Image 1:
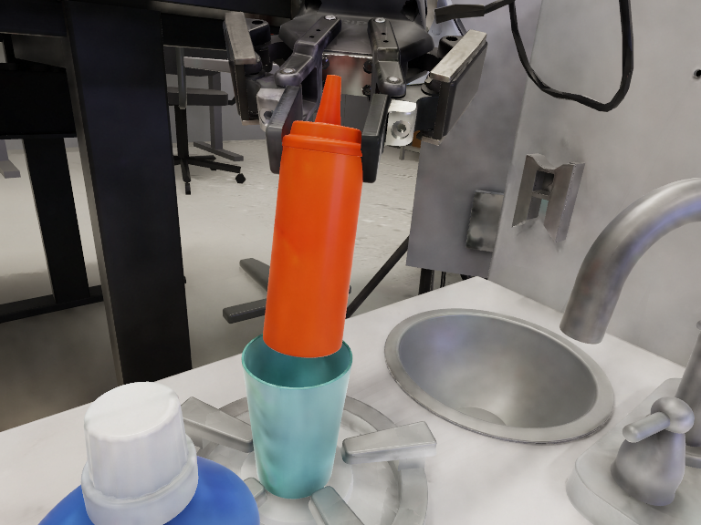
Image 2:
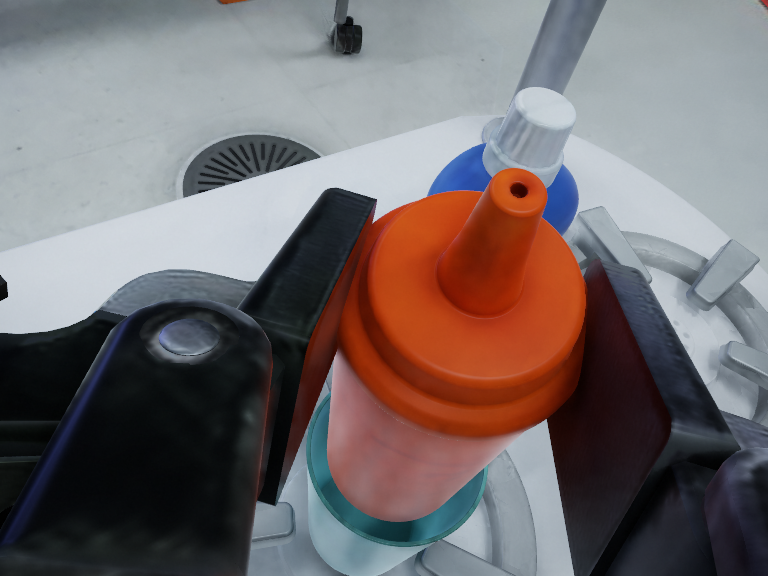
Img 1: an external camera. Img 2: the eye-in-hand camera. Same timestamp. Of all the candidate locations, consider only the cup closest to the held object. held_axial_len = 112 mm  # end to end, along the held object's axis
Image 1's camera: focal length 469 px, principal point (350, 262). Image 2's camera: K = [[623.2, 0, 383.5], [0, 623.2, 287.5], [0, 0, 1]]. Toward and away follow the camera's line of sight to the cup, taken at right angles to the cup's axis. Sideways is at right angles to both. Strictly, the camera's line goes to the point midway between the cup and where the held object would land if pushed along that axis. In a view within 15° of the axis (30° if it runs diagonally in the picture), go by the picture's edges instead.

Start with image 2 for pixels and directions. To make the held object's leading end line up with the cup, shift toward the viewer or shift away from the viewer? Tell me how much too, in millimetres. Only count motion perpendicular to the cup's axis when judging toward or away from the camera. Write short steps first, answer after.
Image 2: lower end at (395, 449), cup at (399, 449)
Image 1: lower end at (302, 341), cup at (297, 354)
Let g be the gap along the axis, d the offset away from image 2's camera, and s the offset to the right in image 2
s ≈ -0.7 mm
In image 2 it looks -0.4 mm out along the axis: 0.41 g + 0.91 d = -0.4
In image 1 it looks 5.8 mm out along the axis: 0.83 g - 0.5 d + 0.24 s = 5.8
Solving: g = 5.4 mm, d = -2.9 mm
=> Away, 2.9 mm

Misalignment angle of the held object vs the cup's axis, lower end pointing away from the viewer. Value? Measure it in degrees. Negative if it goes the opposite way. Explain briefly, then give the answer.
If it were straight, the held object would be seen about 24° from end-on
It's seen about 14° from end-on
Its top leans 24 - 14 = 10° toward the viewer, so its lower end points away from the viewer
=> 10

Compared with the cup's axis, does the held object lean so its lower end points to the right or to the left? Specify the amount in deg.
0°

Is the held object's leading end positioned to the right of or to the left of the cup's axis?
Left

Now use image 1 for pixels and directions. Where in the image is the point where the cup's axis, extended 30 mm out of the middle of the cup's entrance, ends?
(299, 293)

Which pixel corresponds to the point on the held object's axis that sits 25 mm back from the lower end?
(308, 287)

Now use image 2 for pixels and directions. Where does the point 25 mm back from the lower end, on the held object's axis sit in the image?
(408, 423)

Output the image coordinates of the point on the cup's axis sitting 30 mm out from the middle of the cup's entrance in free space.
(424, 399)

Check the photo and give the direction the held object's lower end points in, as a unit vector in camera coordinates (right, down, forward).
[-0.09, 0.45, 0.89]

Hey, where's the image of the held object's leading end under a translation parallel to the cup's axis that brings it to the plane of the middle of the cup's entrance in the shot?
(392, 457)

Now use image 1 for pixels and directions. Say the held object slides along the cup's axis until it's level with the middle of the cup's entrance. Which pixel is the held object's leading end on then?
(302, 351)

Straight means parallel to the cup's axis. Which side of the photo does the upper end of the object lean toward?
The right.
